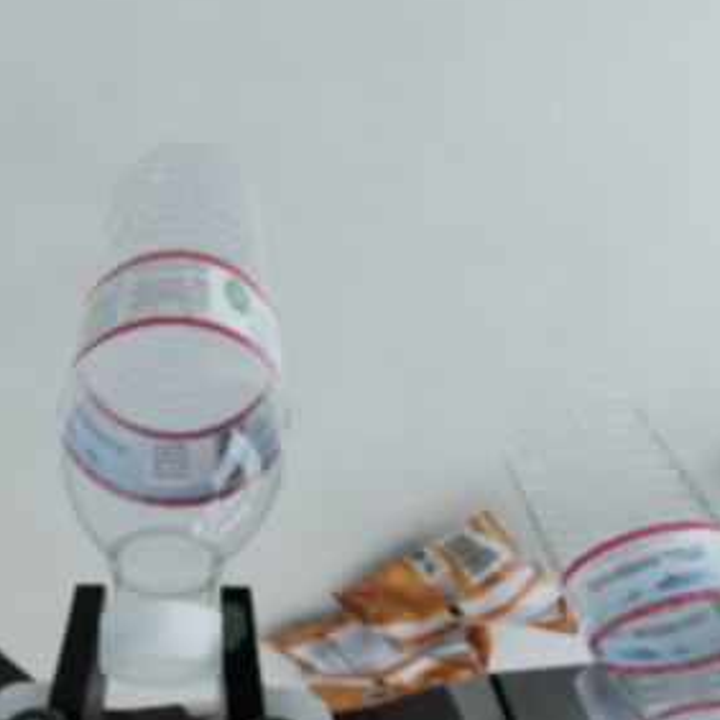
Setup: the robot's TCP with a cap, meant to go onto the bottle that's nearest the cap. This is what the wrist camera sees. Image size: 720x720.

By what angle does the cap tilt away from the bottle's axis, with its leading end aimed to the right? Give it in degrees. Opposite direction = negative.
-1

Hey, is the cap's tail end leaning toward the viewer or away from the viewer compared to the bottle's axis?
Away

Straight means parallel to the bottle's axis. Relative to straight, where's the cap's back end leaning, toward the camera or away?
It's leaning away from the camera.
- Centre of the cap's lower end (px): (162, 622)
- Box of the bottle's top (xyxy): [112, 575, 213, 629]
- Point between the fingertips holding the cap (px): (164, 621)
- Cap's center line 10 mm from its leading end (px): (161, 666)
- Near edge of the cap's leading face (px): (164, 598)
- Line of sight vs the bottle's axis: 58 degrees
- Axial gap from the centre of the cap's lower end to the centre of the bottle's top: 3 mm
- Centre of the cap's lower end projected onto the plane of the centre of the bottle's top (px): (163, 609)
